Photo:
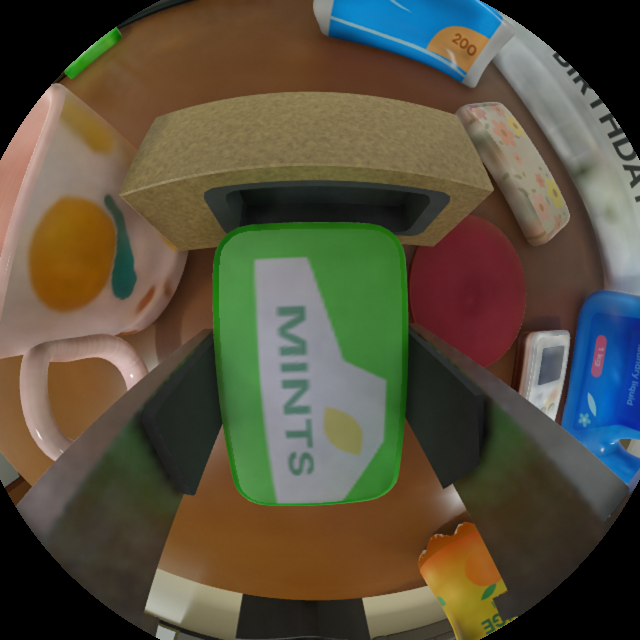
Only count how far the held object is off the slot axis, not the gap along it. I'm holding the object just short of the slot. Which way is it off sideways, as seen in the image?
Left.

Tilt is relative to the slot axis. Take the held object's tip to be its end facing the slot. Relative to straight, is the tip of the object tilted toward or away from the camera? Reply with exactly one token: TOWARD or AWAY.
TOWARD

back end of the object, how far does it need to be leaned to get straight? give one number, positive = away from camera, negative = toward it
-10°

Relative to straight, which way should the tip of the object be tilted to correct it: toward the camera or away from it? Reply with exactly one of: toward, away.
away

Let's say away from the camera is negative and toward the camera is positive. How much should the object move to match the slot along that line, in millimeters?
+5.9 mm

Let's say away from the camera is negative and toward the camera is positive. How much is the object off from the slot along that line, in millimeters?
-5.9 mm
